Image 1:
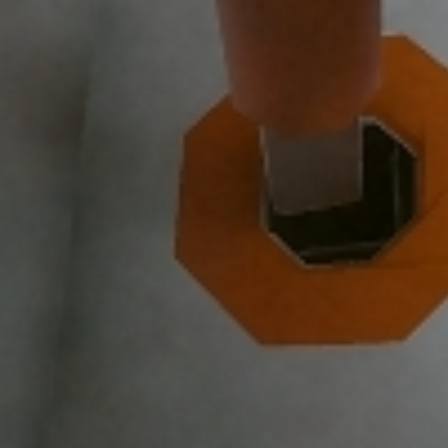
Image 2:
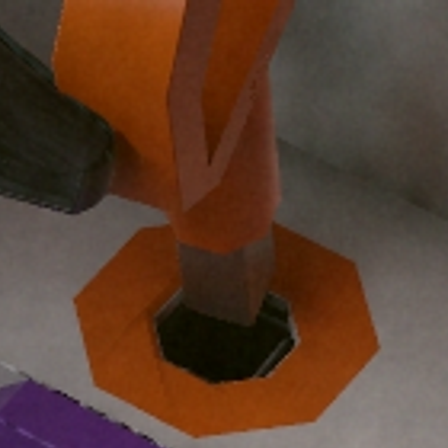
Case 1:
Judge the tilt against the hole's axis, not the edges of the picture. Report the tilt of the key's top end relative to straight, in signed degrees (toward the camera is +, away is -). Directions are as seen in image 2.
+15°
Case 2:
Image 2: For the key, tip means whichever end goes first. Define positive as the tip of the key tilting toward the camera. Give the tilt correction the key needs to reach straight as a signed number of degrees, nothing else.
15
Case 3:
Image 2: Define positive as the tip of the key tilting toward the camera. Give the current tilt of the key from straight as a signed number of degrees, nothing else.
-15
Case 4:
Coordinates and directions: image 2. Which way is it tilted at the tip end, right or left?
right
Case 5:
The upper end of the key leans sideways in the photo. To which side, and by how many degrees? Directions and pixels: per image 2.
Left, 4°
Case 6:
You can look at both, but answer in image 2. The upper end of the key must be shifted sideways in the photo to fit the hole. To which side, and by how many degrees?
Right, 4°
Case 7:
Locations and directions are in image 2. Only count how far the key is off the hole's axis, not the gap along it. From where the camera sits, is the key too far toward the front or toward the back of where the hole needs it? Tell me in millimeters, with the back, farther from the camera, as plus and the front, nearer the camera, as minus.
+1.5 mm
